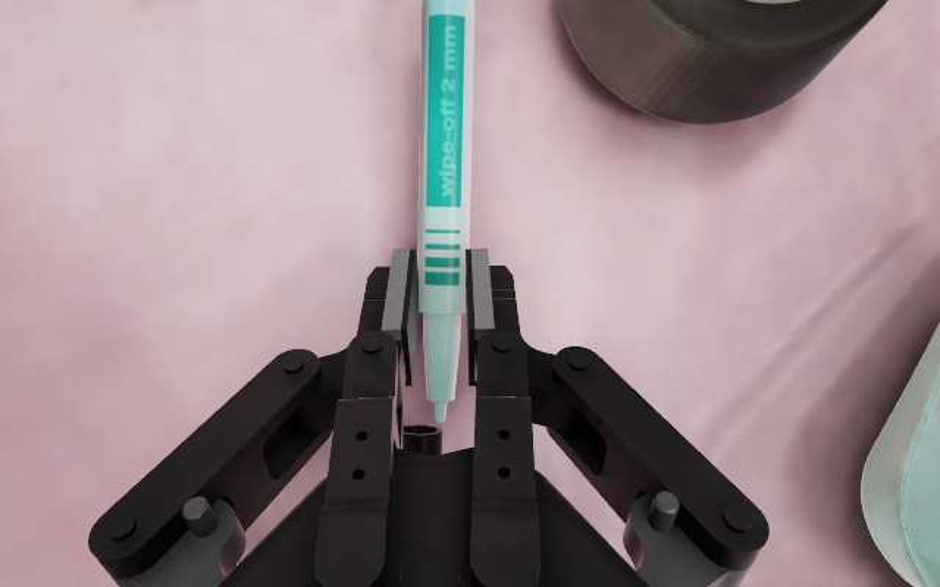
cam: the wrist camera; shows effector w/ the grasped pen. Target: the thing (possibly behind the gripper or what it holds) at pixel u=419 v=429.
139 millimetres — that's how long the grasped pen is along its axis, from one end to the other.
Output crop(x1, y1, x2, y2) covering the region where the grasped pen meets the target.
crop(370, 320, 520, 470)
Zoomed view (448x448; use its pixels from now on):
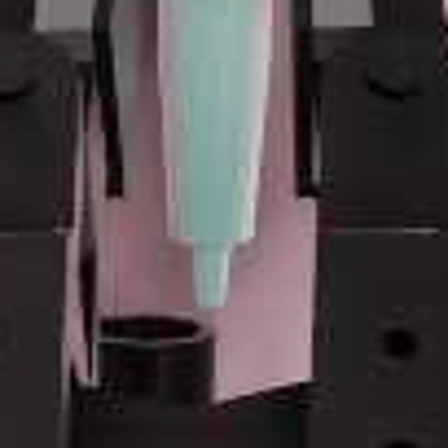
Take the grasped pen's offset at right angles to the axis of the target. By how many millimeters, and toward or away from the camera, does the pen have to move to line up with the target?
5 mm away from the camera.
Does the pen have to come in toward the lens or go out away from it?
out
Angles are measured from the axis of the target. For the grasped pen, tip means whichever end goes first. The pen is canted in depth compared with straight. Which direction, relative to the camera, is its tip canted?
Away from the camera
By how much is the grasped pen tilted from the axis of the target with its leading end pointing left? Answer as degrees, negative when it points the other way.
-1
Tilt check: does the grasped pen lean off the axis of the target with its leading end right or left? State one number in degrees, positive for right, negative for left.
+1
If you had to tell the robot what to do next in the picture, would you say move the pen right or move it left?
I'd say move it left.
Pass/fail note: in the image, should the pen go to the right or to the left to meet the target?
To the left
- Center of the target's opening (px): (146, 328)
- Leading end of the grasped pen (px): (209, 306)
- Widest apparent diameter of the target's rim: 109 px
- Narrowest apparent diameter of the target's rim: 25 px
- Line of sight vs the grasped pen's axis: 72 deg
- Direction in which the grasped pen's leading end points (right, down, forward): [-0.02, 0.99, 0.11]
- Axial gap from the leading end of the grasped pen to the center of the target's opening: 4 mm
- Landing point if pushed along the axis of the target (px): (208, 339)
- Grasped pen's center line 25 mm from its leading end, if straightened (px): (216, 79)
